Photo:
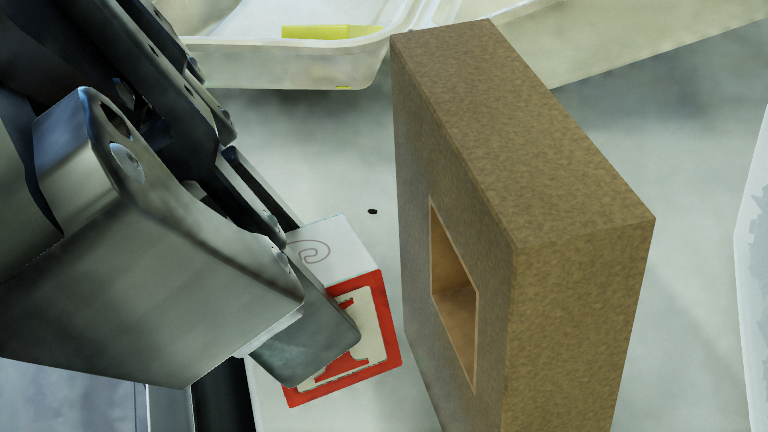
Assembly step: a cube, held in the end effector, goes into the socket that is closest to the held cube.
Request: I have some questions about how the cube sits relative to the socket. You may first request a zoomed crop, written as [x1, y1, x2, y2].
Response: [200, 82, 550, 432]
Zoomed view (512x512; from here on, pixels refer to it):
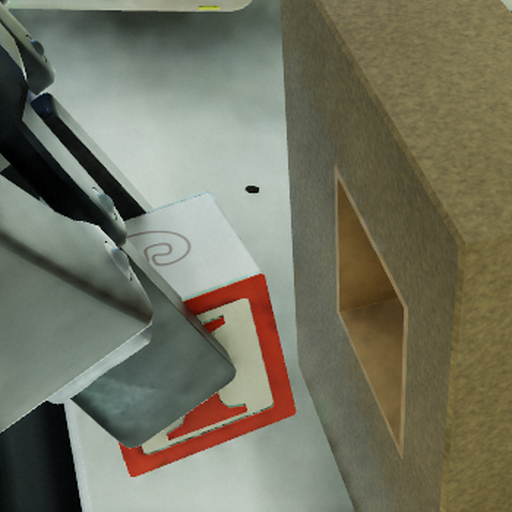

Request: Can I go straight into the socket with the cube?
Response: Not yet. Tilt the cube's rear end 7.5° toward the top of the picture, pivoting on its leading end. Twist it 10.4° clockwise, as seen from its rear end. Move the cube 6 mm toward the bottom of the picture and 16 mm nearer to the camera. Then push it straight in.

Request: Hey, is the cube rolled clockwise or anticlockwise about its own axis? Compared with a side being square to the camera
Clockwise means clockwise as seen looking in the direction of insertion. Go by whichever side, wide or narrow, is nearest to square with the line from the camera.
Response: Clockwise
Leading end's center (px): [252, 298]
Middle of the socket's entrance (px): [368, 310]
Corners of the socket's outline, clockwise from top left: [337, 176], [404, 308], [399, 447], [339, 312]
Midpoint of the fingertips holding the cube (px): [152, 329]
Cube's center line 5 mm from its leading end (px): [225, 308]
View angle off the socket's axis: 76.9°
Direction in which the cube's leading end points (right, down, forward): [0.93, -0.32, 0.19]
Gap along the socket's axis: 16 mm
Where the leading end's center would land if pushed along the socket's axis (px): [339, 279]
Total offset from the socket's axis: 17 mm
